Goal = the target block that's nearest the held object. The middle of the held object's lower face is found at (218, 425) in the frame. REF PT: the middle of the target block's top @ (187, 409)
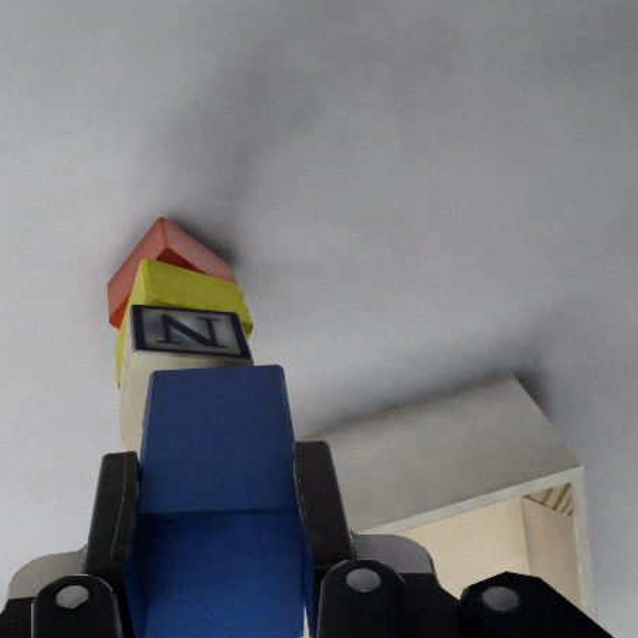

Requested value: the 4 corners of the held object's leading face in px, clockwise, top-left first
(147, 369), (283, 362), (285, 477), (158, 483)
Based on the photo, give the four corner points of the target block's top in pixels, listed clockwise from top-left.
(133, 349), (255, 359), (236, 463), (121, 456)
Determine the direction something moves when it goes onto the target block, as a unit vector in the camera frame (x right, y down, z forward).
[-0.11, -0.55, 0.83]
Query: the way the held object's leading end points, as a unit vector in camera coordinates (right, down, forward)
[0.00, -0.52, 0.85]
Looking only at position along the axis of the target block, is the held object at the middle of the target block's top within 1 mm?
no
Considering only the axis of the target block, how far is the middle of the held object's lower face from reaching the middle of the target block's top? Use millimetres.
22.1 mm
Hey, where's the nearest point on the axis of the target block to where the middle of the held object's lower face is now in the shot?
(195, 456)
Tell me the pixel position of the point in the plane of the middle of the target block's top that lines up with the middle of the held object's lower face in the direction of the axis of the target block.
(208, 379)
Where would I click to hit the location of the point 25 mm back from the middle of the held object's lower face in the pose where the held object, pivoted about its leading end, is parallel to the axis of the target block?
(232, 486)
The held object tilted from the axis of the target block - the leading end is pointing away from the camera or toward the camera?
away
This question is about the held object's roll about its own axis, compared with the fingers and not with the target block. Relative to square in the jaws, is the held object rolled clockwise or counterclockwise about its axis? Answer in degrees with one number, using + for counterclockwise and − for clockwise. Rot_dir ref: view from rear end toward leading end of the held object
-1.1
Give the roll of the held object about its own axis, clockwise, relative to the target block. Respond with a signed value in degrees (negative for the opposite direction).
-11.1
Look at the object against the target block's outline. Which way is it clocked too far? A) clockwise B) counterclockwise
B
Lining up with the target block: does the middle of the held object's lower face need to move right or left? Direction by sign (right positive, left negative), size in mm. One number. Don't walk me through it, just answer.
-6.6
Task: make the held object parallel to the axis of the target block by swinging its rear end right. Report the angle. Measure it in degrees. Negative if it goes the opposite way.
5.5
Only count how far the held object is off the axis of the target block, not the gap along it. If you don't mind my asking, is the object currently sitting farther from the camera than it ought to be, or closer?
closer
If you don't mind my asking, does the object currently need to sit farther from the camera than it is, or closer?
farther
